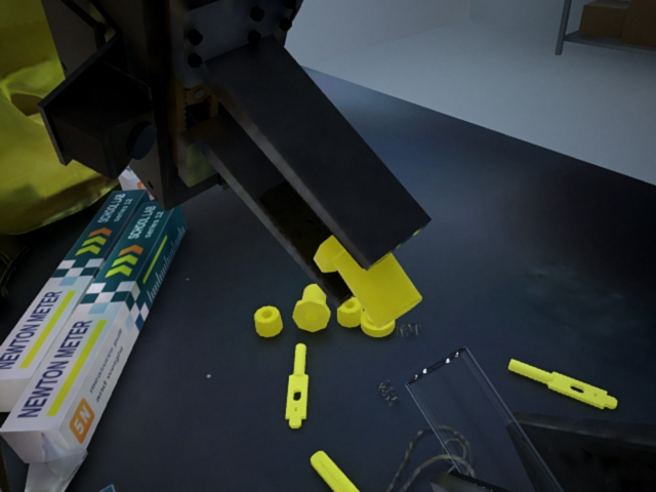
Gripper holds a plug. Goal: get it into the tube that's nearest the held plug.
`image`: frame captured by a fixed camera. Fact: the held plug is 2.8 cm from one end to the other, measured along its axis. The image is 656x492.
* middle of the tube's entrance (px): (435, 364)
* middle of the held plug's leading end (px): (400, 314)
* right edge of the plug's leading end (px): (423, 298)
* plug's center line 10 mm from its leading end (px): (380, 285)
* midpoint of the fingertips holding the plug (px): (379, 264)
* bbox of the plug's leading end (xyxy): [377, 298, 422, 329]
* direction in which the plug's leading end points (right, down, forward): [0.54, 0.80, -0.26]
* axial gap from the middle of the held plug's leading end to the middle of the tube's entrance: 16.7 mm
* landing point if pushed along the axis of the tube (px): (432, 364)
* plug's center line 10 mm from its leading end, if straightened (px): (381, 285)
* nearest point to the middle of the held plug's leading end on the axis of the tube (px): (399, 310)
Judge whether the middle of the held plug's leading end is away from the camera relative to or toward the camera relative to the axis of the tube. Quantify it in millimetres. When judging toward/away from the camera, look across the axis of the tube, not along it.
Unclear from this view: somewhere between 5.0 mm away and 29.0 mm away. I'd look again from closer, or from another side.
